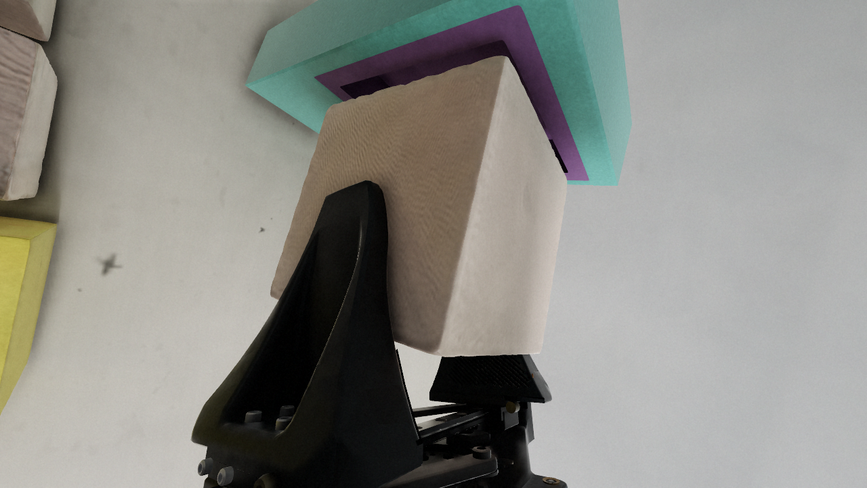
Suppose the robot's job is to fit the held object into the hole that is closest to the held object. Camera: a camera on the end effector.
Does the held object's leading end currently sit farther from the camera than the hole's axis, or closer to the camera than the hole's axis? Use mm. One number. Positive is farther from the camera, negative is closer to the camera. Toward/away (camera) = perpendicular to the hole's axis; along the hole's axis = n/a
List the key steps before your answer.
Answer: Leading end at [455, 144], hole at [459, 131]
Gap along the axis ≈ 9.4 mm
Pushed straight in, it lands at [461, 125]
Its miss has a component of 6.7 px closer to the camera
Scale that way ≈ 1.12 px/mm
Offset = 6.7 / 1.12 = 6.0 mm
So: -6.0
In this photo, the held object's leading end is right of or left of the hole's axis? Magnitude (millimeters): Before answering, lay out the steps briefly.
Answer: Leading end at [455, 144], hole at [459, 131]
Gap along the axis ≈ 9.4 mm
Pushed straight in, it lands at [461, 125]
Its miss has a component of 0.8 px right
Scale that way ≈ 2.2 px/mm
Offset = 0.8 / 2.2 = 0.4 mm
So: 0.4 mm right
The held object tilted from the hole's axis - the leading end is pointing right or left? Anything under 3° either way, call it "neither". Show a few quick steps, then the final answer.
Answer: Leading end at [455, 144]
50 mm back along its center line: [431, 254]
If it were straight, that would be at [422, 252]
The difference has a component of 8.9 px right
At about 2.4 px/mm, that's 8.9 / 2.4 = 3.7 mm
Its rear end leans asin(3.7 / 50) = 4° that way, so its leading end points left
So: left
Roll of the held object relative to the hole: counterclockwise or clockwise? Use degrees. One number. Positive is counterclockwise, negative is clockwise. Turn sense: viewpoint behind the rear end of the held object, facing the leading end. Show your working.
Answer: Across its leading end, its midline runs from [390, 153] to [547, 132]
Matched to the hole, that would run from [391, 153] to [546, 130]
So it's rolled about 1° clockwise
So: -1
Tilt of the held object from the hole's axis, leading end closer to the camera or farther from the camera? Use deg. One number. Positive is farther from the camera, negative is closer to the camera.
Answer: 3
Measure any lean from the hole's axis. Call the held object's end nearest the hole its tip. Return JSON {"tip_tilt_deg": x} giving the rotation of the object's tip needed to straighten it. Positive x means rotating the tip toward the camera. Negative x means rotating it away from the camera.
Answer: {"tip_tilt_deg": 3}
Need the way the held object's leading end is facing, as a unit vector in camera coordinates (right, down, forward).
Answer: [0.22, -0.96, 0.18]
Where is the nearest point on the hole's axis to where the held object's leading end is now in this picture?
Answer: [453, 149]
